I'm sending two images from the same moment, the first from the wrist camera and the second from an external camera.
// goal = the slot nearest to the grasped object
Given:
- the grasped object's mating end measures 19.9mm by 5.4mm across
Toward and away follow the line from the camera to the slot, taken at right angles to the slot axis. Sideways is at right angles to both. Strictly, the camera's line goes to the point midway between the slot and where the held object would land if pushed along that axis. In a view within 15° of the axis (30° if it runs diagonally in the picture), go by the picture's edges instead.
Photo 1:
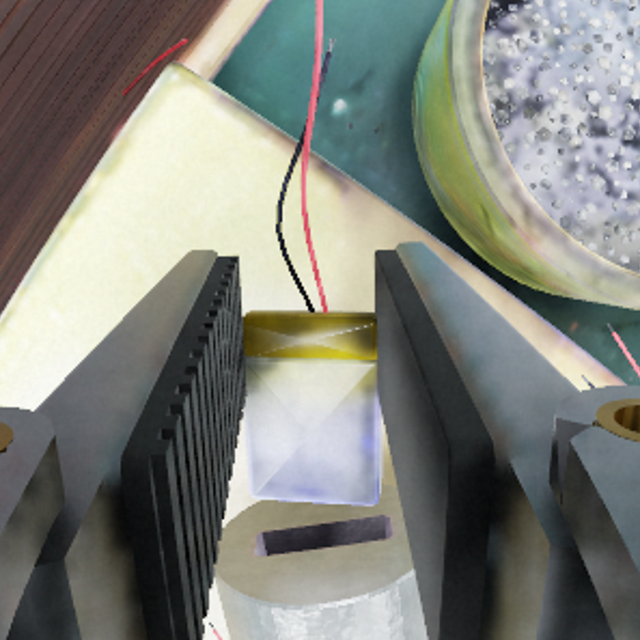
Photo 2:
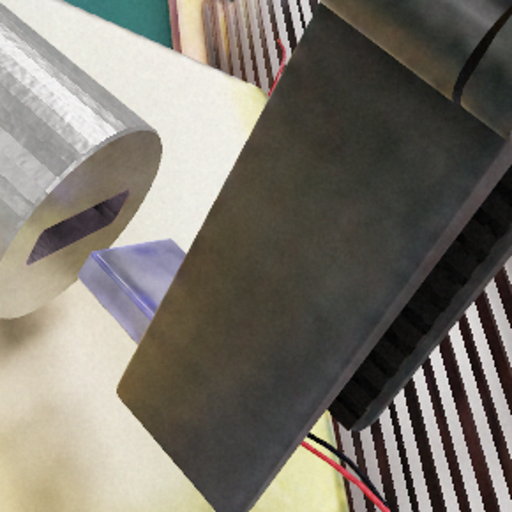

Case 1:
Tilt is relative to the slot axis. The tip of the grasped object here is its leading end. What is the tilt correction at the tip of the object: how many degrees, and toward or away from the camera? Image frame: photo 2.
6° toward the camera

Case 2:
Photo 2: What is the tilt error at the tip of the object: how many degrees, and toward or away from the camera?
6° away from the camera

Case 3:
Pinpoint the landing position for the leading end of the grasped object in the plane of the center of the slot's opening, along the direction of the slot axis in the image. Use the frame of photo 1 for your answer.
(322, 540)

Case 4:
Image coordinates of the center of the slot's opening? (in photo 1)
(323, 535)

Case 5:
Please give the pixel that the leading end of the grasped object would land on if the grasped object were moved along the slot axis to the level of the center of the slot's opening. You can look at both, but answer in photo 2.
(84, 218)

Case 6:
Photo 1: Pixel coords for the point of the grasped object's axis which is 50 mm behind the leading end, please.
(305, 162)

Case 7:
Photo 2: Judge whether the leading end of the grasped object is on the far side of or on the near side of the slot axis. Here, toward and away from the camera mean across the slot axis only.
Near side

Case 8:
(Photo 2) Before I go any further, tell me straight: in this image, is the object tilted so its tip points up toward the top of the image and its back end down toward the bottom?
Yes

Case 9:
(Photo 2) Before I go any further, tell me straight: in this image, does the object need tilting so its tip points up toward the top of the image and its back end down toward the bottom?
No

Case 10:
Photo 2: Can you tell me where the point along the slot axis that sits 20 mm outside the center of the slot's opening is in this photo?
(178, 316)

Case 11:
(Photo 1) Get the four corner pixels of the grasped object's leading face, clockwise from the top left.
(255, 483), (381, 490), (378, 508), (248, 500)

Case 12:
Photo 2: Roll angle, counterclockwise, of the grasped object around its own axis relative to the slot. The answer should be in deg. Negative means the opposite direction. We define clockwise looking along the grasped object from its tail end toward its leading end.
-11

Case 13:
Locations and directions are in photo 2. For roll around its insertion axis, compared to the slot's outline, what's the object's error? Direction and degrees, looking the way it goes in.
Clockwise 11°

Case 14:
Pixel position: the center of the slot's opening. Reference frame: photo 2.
(80, 226)

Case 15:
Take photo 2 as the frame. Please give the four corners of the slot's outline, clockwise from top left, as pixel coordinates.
(40, 231), (131, 187), (114, 221), (23, 268)

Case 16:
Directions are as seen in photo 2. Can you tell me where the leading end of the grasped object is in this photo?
(123, 254)

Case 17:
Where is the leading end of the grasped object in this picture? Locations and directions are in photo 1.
(315, 496)
